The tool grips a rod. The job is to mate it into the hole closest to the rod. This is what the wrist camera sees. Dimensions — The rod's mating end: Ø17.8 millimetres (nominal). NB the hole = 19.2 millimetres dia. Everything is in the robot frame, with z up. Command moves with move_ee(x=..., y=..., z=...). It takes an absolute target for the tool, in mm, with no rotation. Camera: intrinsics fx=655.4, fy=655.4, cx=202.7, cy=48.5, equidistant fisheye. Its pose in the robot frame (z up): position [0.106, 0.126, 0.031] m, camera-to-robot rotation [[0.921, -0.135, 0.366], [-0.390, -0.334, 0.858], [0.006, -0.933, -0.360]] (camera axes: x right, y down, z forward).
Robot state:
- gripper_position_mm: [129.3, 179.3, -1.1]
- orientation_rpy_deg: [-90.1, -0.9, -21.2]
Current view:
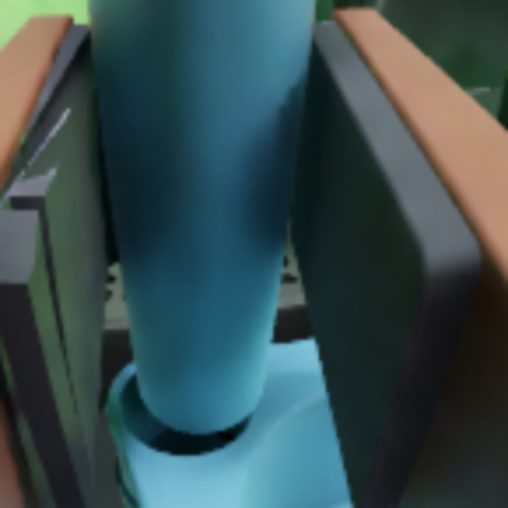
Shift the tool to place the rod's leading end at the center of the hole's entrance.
move_ee(x=127.2, y=179.8, z=-4.8)
